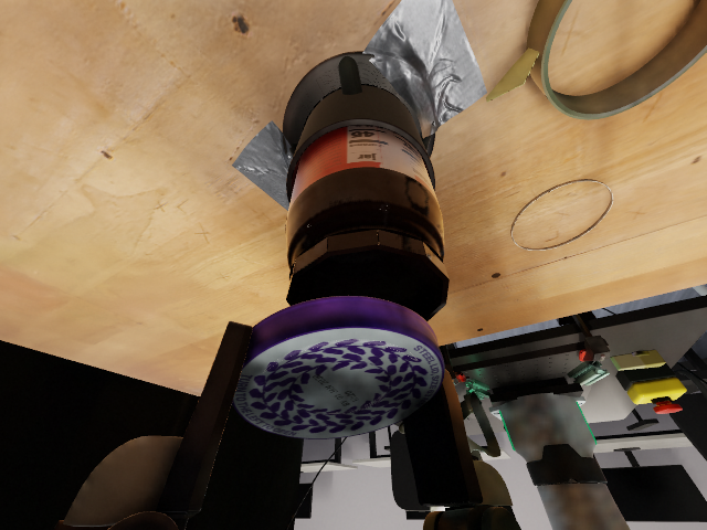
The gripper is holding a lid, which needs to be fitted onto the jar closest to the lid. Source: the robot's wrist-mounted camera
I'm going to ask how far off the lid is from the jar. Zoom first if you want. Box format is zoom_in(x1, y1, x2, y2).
zoom_in(140, 110, 560, 530)
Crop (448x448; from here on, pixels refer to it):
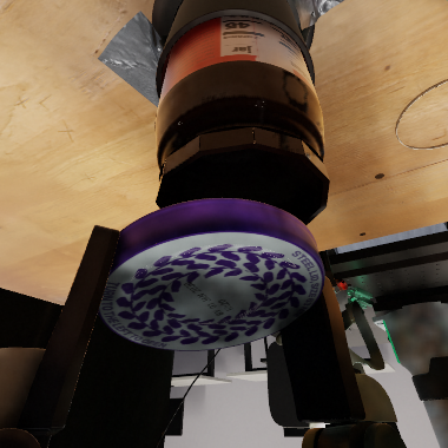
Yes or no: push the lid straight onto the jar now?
No. Tilt the lid's tail end 6.0 degrees to the left and 11.1 degrees further from the camera, pivoting on its leading end. Shift the lid 1.0 cm to the right and 0.5 cm nearer to the camera. Then push it straight on.
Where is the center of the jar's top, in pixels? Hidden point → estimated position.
(242, 205)
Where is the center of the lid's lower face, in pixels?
(212, 274)
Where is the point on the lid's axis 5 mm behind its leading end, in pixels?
(213, 290)
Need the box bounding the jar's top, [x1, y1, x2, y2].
[156, 143, 329, 244]
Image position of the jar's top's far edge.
(240, 244)
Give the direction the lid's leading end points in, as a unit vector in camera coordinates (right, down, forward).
[-0.12, -0.60, 0.79]
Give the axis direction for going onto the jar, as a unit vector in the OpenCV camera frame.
[-0.01, -0.74, 0.67]
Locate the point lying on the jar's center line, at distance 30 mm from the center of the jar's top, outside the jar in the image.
(248, 295)
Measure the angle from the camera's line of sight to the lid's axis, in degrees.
58.2
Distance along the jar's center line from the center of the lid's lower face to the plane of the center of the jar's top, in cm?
2.2 cm
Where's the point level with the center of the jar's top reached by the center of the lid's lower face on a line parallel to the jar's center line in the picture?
(213, 214)
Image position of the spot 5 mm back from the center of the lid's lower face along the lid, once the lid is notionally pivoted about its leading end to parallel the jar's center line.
(212, 291)
